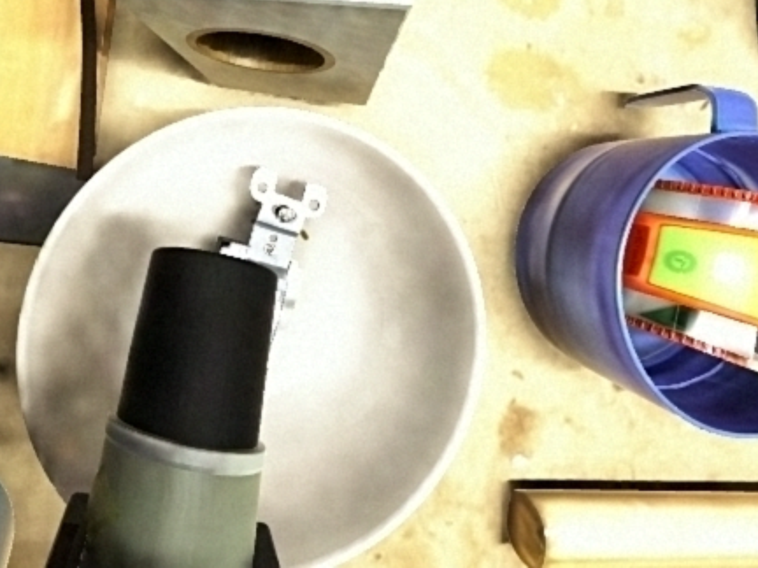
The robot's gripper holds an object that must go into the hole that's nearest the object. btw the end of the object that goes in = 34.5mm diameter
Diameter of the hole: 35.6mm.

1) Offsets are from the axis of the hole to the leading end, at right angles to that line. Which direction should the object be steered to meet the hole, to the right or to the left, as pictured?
It should be steered to the right.
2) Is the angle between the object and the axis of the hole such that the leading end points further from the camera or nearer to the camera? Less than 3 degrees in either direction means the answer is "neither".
further
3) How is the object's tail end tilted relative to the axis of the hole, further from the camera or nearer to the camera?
nearer
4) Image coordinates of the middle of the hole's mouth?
(259, 53)
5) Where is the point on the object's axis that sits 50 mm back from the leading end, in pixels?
(176, 480)
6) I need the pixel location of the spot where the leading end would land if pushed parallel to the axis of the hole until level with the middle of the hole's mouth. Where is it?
(250, 52)
